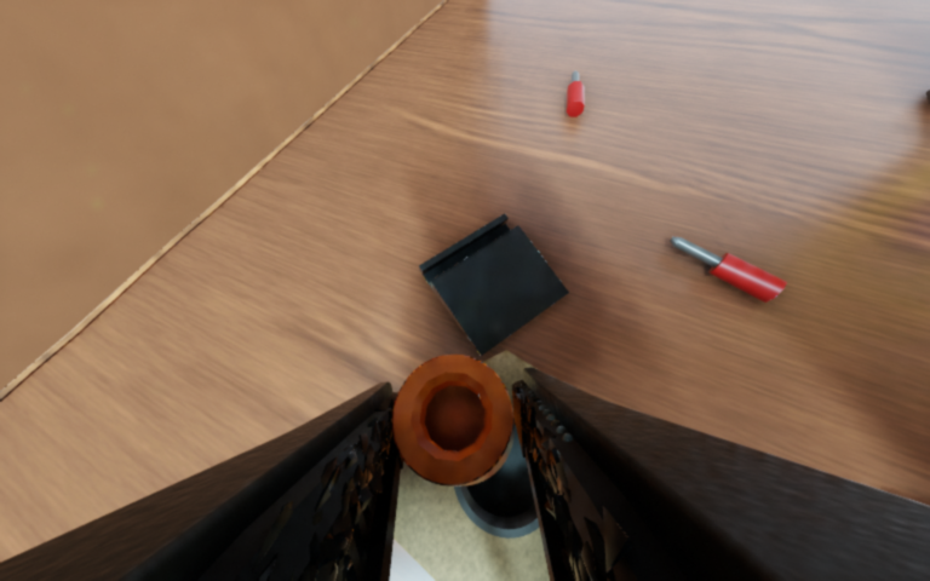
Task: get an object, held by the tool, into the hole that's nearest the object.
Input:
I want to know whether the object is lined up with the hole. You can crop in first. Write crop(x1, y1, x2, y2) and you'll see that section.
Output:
crop(350, 230, 690, 570)
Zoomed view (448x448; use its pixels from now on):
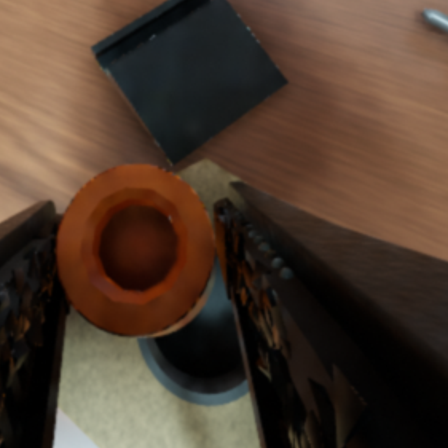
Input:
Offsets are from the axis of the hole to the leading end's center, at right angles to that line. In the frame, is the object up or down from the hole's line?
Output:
It's up from the line in the frame.
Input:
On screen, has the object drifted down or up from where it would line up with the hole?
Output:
Up
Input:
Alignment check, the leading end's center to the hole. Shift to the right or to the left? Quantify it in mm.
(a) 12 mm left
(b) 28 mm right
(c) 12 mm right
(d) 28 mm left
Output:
c
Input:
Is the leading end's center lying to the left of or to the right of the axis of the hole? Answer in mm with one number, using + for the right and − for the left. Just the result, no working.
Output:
-12
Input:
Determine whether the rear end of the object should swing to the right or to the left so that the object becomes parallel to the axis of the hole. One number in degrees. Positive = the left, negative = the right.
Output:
1
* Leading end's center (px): (148, 255)
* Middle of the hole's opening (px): (204, 316)
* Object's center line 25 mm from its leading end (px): (136, 243)
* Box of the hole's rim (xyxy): [142, 249, 266, 394]
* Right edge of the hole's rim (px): (266, 316)
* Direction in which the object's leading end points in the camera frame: [0.07, 0.48, 0.88]
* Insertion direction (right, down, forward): [0.08, 0.46, 0.88]
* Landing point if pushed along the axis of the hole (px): (155, 260)
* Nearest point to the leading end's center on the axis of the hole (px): (207, 324)
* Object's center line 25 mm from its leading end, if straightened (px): (134, 246)
